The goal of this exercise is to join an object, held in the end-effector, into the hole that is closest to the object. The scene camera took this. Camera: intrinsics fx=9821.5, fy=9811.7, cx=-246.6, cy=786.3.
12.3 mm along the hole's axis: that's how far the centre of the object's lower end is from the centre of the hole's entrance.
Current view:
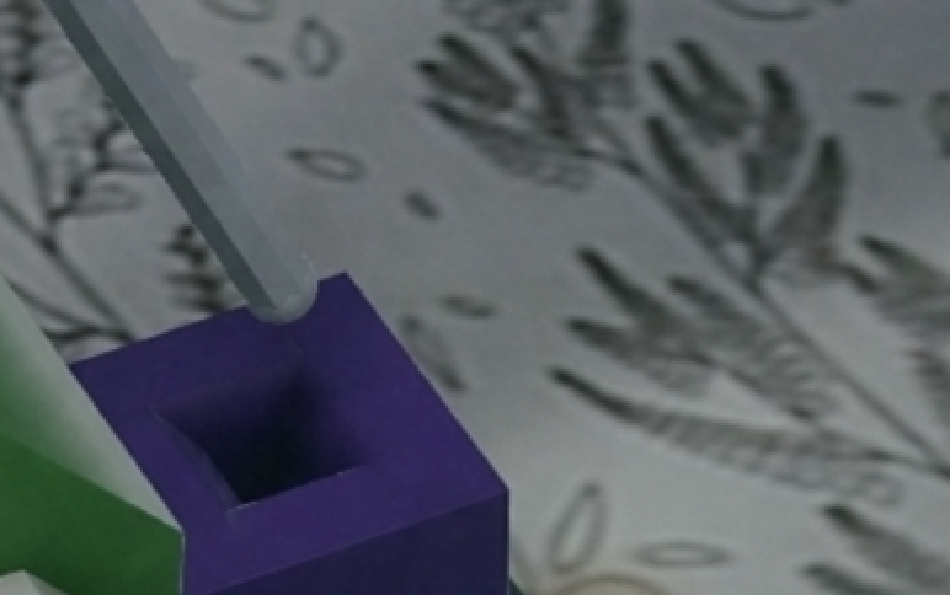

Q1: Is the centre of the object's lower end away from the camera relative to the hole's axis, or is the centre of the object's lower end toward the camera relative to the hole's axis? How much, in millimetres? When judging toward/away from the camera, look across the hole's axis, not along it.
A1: 0.3 mm toward
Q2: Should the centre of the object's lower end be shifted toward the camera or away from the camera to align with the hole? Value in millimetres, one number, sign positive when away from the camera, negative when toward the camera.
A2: 0.3
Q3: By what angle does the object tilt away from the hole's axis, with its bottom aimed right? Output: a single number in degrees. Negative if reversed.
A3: 22
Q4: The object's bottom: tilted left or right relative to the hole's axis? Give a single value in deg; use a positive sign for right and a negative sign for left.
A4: 22
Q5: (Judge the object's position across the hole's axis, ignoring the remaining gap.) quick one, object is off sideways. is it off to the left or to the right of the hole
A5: to the right
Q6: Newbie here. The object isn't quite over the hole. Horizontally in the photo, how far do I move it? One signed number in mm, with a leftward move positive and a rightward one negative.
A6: +2.1 mm
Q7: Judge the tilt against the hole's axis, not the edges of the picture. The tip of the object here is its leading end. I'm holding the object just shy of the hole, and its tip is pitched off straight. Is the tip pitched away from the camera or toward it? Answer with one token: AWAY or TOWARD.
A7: AWAY
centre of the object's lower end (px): (293, 306)
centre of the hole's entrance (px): (263, 433)
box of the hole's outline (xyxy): [157, 361, 370, 506]
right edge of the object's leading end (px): (325, 298)
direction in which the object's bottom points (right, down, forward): [0.42, 0.53, 0.74]
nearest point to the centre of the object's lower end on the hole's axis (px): (262, 303)
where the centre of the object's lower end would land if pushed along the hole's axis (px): (294, 435)
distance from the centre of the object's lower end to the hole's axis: 2.1 mm
